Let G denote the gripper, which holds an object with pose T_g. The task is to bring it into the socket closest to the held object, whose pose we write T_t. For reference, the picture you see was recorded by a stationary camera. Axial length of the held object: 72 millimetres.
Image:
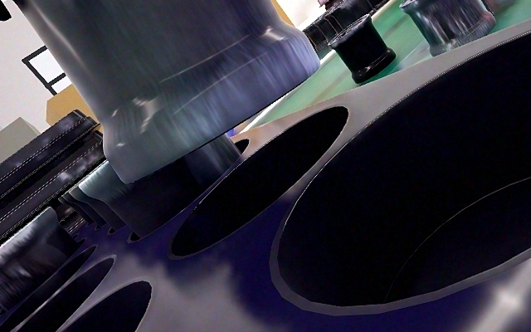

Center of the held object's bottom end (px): [223, 123]
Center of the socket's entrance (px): [257, 176]
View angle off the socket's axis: 77°
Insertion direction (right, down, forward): [0.61, 0.76, 0.22]
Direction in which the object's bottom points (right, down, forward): [0.51, 0.84, 0.19]
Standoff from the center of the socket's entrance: 20.7 mm
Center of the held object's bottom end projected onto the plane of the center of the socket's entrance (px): [263, 173]

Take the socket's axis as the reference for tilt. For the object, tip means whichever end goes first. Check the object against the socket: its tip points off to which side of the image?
Left

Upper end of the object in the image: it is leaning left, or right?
right

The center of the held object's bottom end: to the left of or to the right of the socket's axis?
Right

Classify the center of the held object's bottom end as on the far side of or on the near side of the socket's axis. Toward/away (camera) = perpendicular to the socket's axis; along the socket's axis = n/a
Near side

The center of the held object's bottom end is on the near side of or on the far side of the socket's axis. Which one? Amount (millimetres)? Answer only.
Near side, 3.3 mm

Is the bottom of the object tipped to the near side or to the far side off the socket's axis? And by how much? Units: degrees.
Near side, 2°

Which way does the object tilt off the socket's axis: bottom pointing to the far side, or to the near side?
Near side
